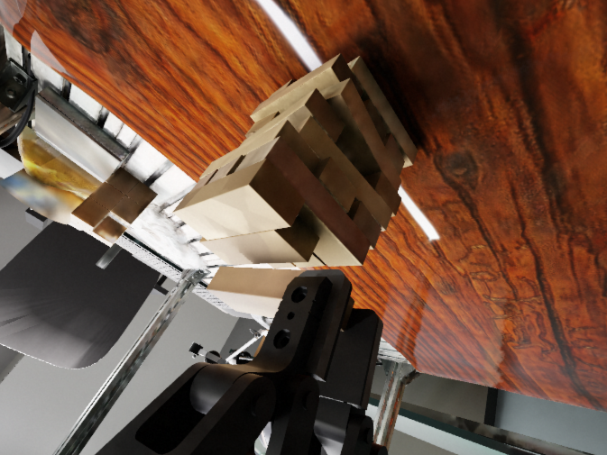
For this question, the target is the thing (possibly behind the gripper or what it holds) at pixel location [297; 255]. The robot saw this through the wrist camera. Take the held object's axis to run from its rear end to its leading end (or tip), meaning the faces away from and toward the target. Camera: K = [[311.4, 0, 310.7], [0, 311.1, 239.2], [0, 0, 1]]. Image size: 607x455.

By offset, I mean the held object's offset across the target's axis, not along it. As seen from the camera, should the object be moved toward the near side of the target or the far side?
far

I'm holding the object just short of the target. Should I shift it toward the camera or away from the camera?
I should shift it away from the camera.

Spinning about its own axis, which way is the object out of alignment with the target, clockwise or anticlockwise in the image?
It's out clockwise.
